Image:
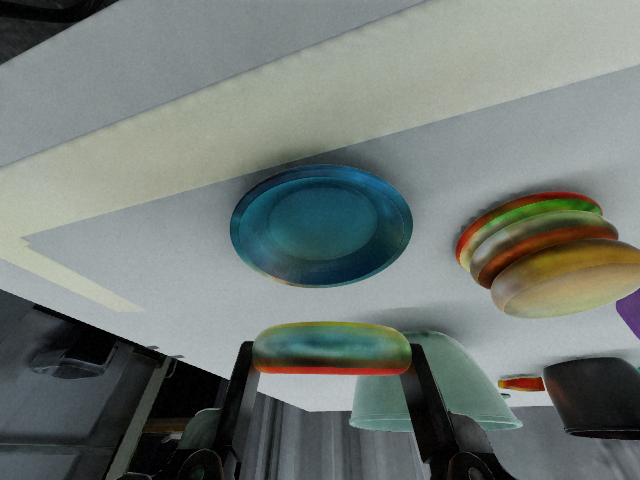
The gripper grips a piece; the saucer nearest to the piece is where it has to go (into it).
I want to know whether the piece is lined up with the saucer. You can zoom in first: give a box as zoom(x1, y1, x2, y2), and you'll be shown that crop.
zoom(150, 50, 470, 370)
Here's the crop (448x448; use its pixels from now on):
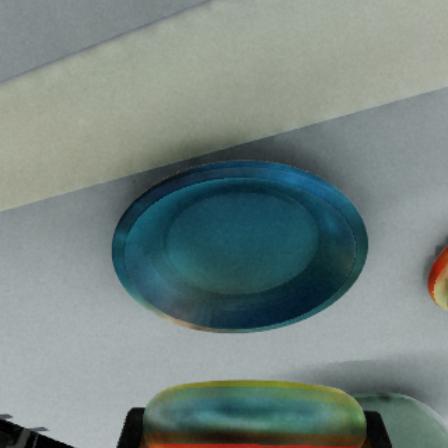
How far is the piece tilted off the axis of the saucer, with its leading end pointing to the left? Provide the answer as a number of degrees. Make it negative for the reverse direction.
-1
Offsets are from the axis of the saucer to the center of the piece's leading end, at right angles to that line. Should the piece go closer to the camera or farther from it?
Closer
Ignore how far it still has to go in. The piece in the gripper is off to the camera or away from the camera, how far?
Away from the camera, 22 mm.
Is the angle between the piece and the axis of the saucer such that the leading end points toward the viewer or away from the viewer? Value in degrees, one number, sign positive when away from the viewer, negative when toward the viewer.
-14
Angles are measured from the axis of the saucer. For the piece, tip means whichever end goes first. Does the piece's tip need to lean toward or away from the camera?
It needs to lean away from the camera.
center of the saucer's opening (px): [238, 270]
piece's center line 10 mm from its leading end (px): [253, 422]
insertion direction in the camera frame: [0.01, -0.73, 0.68]
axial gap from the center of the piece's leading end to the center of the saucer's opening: 40 mm
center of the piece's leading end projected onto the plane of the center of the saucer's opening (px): [250, 303]
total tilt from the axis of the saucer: 14°
